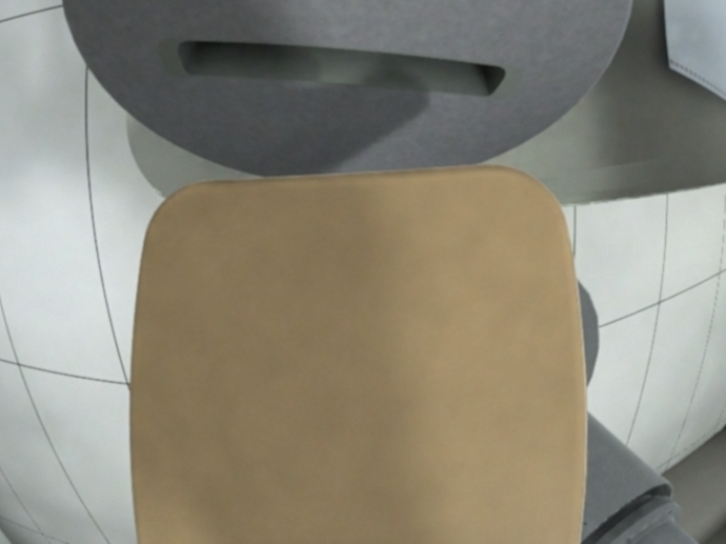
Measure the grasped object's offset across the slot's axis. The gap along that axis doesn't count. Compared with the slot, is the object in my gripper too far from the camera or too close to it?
It's too close to the camera.
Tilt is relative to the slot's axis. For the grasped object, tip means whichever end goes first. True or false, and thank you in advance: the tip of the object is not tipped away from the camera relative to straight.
True
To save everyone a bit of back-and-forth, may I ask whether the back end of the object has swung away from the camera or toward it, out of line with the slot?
Away
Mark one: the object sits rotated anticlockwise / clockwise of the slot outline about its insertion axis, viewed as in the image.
anticlockwise
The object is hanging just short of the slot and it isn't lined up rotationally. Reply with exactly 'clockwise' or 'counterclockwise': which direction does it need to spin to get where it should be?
clockwise
